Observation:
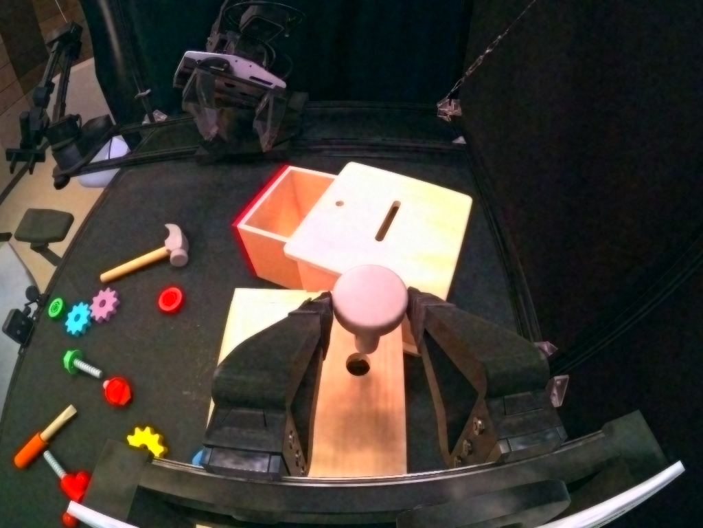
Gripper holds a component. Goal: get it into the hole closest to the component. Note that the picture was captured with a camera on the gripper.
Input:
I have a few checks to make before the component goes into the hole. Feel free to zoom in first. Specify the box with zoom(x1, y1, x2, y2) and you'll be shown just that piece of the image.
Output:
zoom(320, 280, 420, 380)
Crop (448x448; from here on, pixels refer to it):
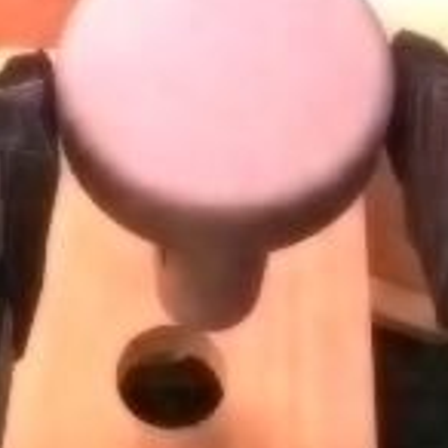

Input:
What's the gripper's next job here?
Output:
Shift the component 4.0 mm left and 4.0 mm towards the camera. Then guide it straight in.
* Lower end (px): (208, 285)
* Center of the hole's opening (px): (172, 376)
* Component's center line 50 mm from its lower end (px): (224, 88)
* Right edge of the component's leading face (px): (260, 289)
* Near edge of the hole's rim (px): (167, 429)
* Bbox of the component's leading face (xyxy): [155, 238, 260, 333]
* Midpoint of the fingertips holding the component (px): (220, 68)
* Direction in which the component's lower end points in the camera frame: [0.01, 0.61, 0.79]
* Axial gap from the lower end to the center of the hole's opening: 26.2 mm
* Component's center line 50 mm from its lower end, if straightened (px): (226, 94)
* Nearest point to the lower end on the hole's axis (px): (175, 311)
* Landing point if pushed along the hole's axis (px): (201, 352)
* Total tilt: 1°
